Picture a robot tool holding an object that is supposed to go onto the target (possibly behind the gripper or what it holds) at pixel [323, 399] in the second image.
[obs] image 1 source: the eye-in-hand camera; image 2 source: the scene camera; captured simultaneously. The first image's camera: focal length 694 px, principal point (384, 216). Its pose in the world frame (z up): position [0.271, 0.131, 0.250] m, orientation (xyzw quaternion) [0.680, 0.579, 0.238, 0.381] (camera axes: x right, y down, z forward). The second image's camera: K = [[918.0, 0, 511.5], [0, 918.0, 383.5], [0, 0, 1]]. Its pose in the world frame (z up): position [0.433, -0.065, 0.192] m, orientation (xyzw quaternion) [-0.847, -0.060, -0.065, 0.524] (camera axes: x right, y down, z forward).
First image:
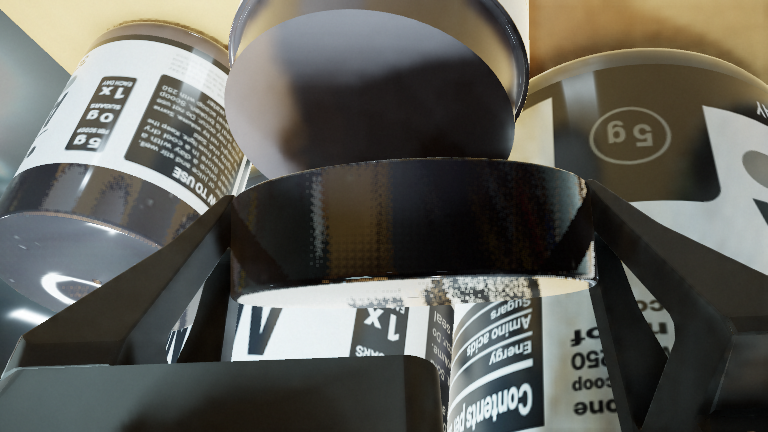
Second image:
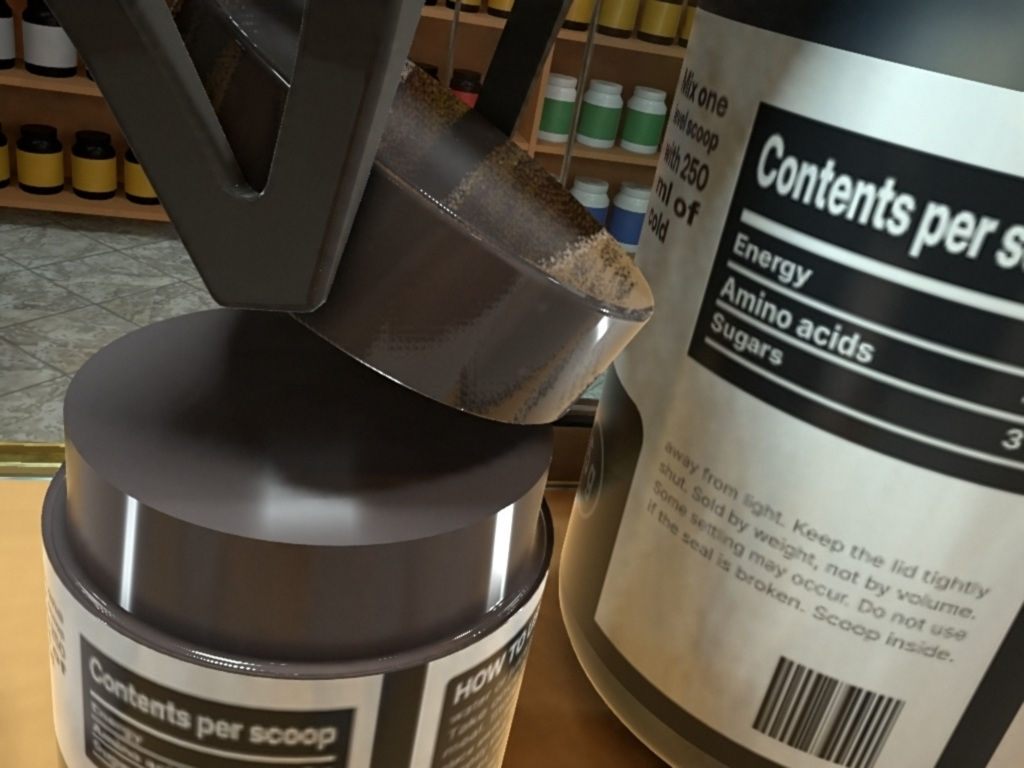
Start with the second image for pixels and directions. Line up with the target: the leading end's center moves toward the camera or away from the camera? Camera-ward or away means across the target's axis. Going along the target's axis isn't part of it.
Toward
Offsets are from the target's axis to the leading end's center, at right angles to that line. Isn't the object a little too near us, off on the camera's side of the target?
No
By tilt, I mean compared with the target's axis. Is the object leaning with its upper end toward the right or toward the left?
Its upper end is leaning toward the right.
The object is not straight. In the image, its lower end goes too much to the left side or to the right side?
left
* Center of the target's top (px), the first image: (367, 131)
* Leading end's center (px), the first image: (408, 204)
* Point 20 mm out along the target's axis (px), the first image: (358, 184)
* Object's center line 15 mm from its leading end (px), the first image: (411, 260)
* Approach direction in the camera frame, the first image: [0.12, -0.79, 0.60]
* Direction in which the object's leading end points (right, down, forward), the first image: [-0.04, -0.98, 0.19]
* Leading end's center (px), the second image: (371, 244)
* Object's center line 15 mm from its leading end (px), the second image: (419, 177)
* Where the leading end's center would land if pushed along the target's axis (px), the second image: (357, 369)
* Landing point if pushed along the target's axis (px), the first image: (417, 135)
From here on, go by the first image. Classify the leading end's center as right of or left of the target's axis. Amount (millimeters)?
14.3 mm right
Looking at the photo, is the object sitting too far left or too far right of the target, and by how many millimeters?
Too far right, 14.3 mm
